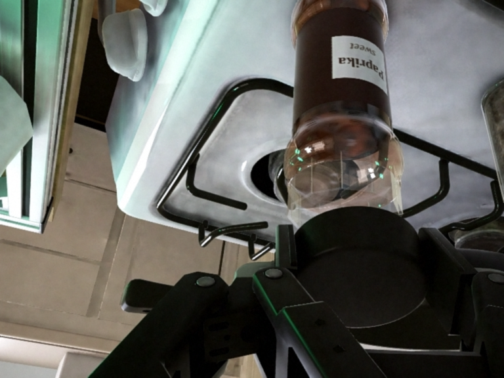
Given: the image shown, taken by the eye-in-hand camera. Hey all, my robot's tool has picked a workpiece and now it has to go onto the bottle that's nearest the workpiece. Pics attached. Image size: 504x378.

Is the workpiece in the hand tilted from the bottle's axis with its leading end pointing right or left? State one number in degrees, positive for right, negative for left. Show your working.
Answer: Leading end at [353, 251]
10 mm back along its center line: [355, 272]
If it were straight, that would be at [354, 276]
The difference has a component of 1.7 px right
At about 2.72 px/mm, that's 1.7 / 2.72 = 0.6 mm
Its rear end leans asin(0.6 / 10) = 3° that way, so its leading end points left
Final answer: -3
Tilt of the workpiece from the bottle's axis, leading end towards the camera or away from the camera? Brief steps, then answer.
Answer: Leading end at [353, 251]
10 mm back along its center line: [355, 272]
If it were straight, that would be at [354, 276]
The difference has a component of 2.8 px towards the camera
At about 0.9 px/mm, that's 2.8 / 0.9 = 3.1 mm
Its rear end leans asin(3.1 / 10) = 18° that way, so its leading end points away from the camera
Final answer: away
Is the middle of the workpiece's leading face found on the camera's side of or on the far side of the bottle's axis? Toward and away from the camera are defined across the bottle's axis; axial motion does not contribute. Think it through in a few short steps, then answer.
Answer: Leading end at [353, 251], bottle at [343, 215]
Gap along the axis ≈ 11.3 mm
Pushed straight on, it lands at [352, 225]
Its miss has a component of 10.1 px away from the camera
Scale that way ≈ 1.12 px/mm
Offset = 10.1 / 1.12 = 9.0 mm
Final answer: far side
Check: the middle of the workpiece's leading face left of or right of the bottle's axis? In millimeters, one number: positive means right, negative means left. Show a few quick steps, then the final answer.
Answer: Leading end at [353, 251], bottle at [343, 215]
Gap along the axis ≈ 11.3 mm
Pushed straight on, it lands at [352, 225]
Its miss has a component of 8.5 px right
Scale that way ≈ 2.58 px/mm
Offset = 8.5 / 2.58 = 3.3 mm
Final answer: 3.3
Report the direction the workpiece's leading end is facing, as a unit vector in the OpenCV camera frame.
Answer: [0.08, -0.66, 0.75]
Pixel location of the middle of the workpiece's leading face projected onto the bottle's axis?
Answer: [344, 242]
